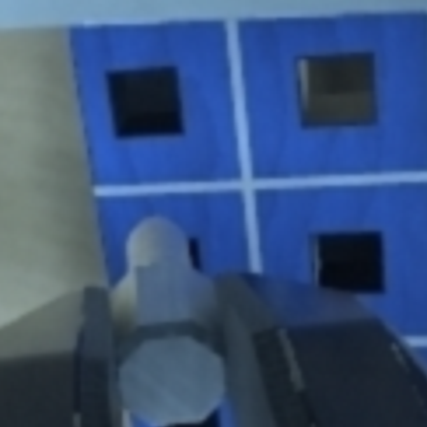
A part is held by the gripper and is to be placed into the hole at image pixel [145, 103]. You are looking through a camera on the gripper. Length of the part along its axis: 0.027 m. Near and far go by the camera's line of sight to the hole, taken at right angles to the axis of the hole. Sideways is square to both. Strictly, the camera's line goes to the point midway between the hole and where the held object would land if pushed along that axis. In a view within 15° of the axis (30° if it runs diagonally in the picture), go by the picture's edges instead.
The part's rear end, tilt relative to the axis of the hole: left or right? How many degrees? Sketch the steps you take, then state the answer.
Leading end at (155, 232)
20 mm back along its center line: (167, 335)
If it were straight, that would be at (119, 327)
The difference has a component of 47.3 px right
At about 10.78 px/mm, that's 47.3 / 10.78 = 4.4 mm
Its rear end leans asin(4.4 / 20) = 13° that way, so its leading end points left
Answer: Right, 13°
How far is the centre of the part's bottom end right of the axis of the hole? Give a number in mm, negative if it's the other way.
+7.0
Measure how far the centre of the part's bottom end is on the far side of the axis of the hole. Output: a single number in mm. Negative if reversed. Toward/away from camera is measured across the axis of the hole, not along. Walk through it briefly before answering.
Leading end at (155, 232), hole at (145, 103)
Gap along the axis ≈ 14.6 mm
Pushed straight in, it lands at (176, 178)
Its miss has a component of 55.8 px farther from the camera
Scale that way ≈ 7.72 px/mm
Offset = 55.8 / 7.72 = 7.2 mm
Answer: +7.2
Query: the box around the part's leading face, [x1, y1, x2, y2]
[132, 211, 179, 252]
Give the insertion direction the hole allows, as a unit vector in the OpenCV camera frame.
[0.21, -0.42, 0.88]
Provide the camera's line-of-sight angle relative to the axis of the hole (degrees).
23°
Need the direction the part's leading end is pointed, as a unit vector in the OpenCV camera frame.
[-0.01, -0.46, 0.89]
